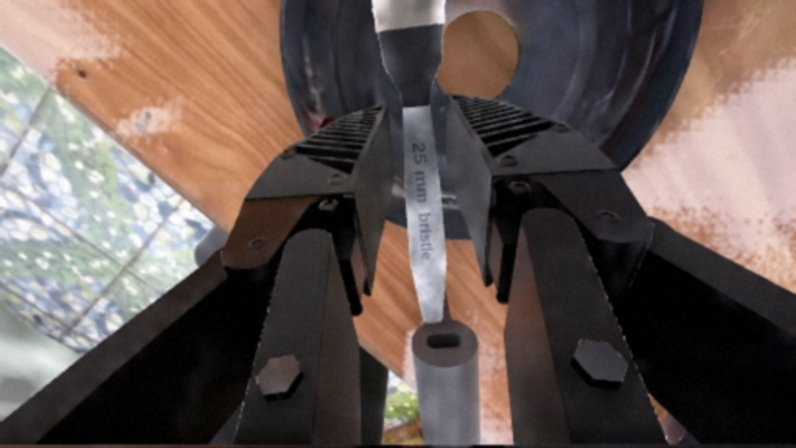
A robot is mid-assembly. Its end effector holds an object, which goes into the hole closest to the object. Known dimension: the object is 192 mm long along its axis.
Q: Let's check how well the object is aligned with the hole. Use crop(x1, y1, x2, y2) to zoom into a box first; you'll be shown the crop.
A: crop(330, 190, 500, 360)
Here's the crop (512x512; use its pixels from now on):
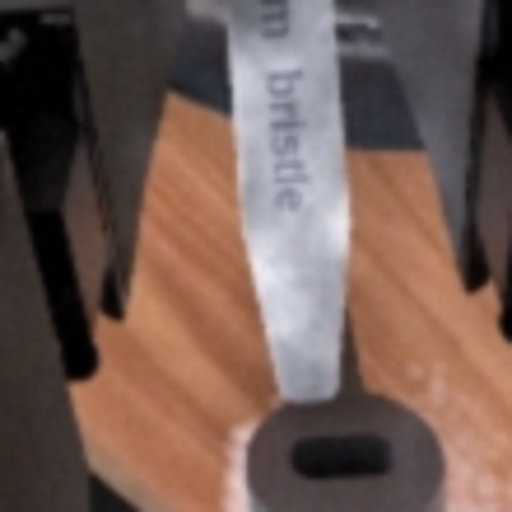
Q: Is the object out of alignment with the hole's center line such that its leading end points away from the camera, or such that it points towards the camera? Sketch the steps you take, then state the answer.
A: If it were straight, the object would be seen about 50° from end-on
It's seen about 48° from end-on
Its back end leans 50 - 48 = 2° towards the camera, so its leading end points away from the camera
Final answer: Away
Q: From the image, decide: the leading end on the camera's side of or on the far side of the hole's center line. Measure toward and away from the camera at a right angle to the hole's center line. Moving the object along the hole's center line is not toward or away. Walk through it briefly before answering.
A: Leading end at [308, 387], hole at [342, 456]
Gap along the axis ≈ 7.3 mm
Pushed straight in, it lands at [311, 424]
Its miss has a component of 33.2 px away from the camera
Scale that way ≈ 4.68 px/mm
Offset = 33.2 / 4.68 = 7.1 mm
Final answer: Far side
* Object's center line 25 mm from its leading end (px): [298, 252]
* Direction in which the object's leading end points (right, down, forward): [0.11, 0.90, 0.43]
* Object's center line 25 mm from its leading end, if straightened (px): [295, 249]
